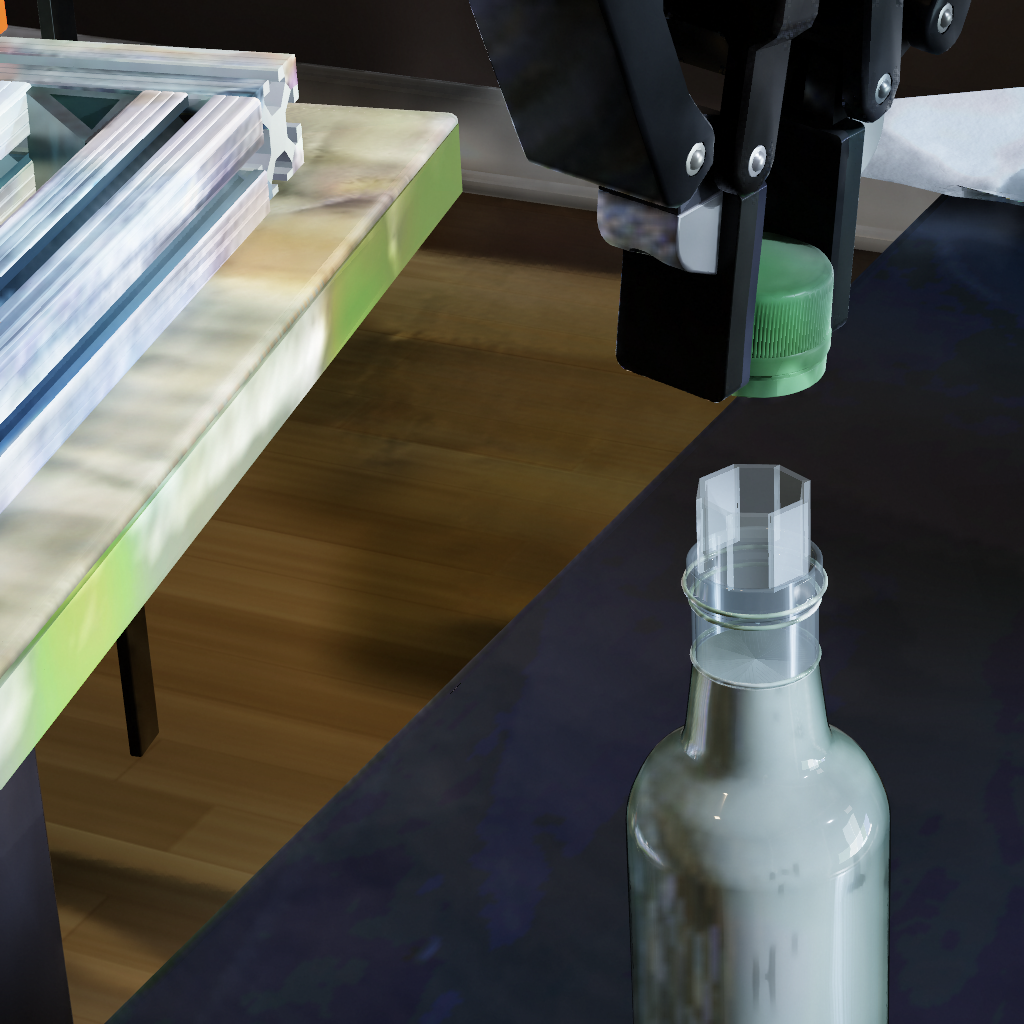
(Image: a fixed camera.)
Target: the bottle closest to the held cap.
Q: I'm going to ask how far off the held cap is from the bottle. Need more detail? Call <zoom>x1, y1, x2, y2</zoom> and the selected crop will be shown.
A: <zoom>550, 280, 910, 640</zoom>
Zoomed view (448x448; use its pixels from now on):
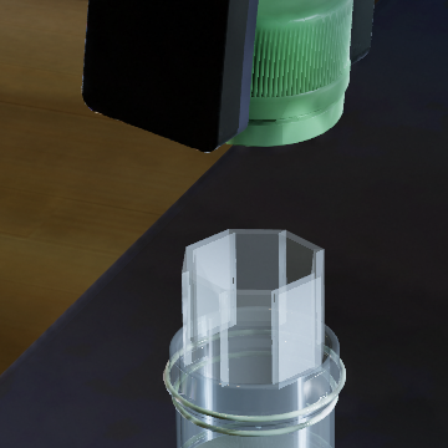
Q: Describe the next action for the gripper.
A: Swing the held cap's top 4° left, pivoting on its bottom. Shift the held cap 12 mm away from the camera. Then push it straight on.
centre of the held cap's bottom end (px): [248, 103]
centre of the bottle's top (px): [253, 261]
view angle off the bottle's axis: 62°
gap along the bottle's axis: 30 mm
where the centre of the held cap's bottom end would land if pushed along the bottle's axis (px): [251, 301]
